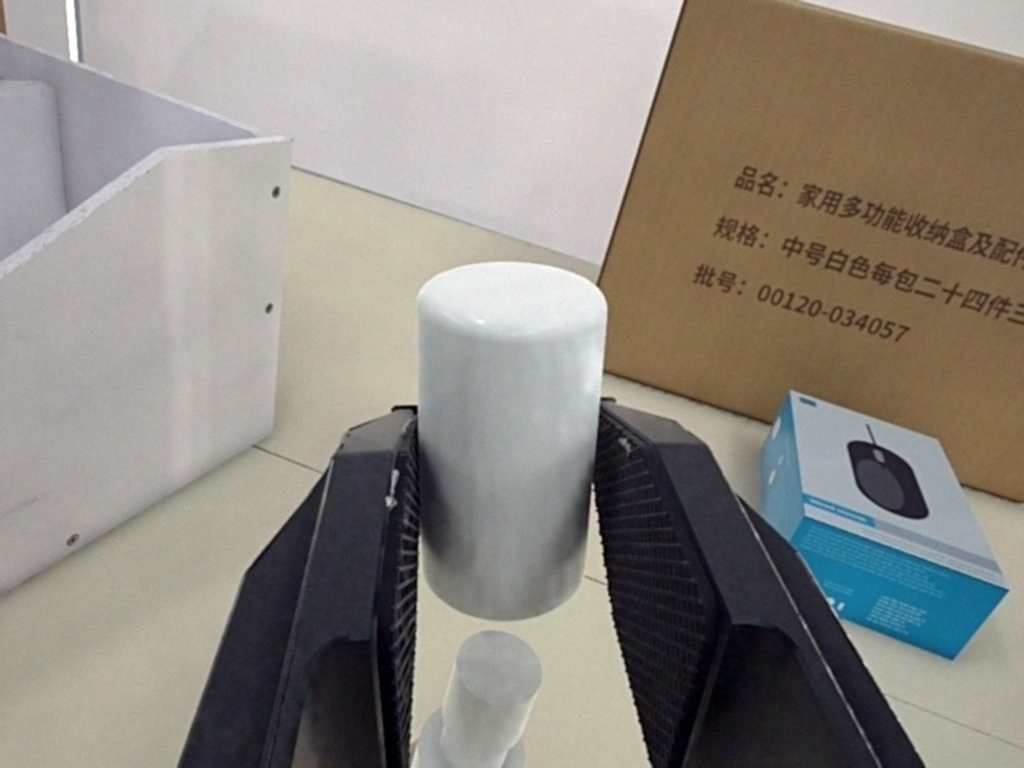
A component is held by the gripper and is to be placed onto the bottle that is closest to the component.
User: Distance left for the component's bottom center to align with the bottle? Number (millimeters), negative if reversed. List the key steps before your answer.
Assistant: Bottom at (503, 561), bottle at (500, 662)
Gap along the axis ≈ 21.6 mm
Pushed straight on, it lands at (474, 657)
Its miss has a component of 26.7 px left
Scale that way ≈ 6.17 px/mm
Offset = 26.7 / 6.17 = 4.3 mm
=> -4.3
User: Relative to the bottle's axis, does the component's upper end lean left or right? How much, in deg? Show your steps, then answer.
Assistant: Bottom at (503, 561)
30 mm back along its center line: (509, 380)
If it were straight, that would be at (554, 390)
The difference has a component of 46.2 px left
At about 7.84 px/mm, that's 46.2 / 7.84 = 5.9 mm
Its upper end leans asin(5.9 / 30) = 11° that way, so its bottom points right
=> left, 11°
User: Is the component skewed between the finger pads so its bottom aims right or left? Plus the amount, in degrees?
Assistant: right, 1°
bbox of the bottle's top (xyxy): [456, 626, 543, 702]
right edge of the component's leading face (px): (584, 575)
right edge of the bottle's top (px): (543, 677)
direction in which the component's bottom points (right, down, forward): [-0.03, 0.89, 0.46]
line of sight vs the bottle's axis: 40°
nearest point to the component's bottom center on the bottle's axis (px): (532, 567)
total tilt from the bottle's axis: 11°
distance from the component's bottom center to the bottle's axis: 4.4 mm
